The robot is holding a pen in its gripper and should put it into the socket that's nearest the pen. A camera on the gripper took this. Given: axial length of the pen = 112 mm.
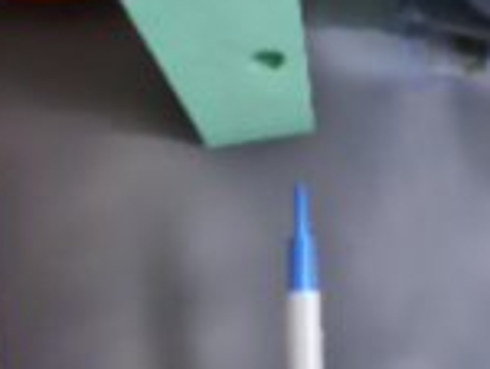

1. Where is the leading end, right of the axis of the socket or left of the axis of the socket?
right

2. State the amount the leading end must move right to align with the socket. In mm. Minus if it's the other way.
-3.0

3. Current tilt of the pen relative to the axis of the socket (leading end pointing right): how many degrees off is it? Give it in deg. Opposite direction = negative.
6

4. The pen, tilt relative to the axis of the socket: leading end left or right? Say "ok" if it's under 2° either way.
right
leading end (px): x=299, y=184
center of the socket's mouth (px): x=264, y=61
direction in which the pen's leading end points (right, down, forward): [-0.03, -1.00, -0.04]
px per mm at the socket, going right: 6.0
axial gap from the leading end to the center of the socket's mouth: 21.5 mm
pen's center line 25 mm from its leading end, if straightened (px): x=319, y=332
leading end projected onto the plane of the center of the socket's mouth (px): x=281, y=58
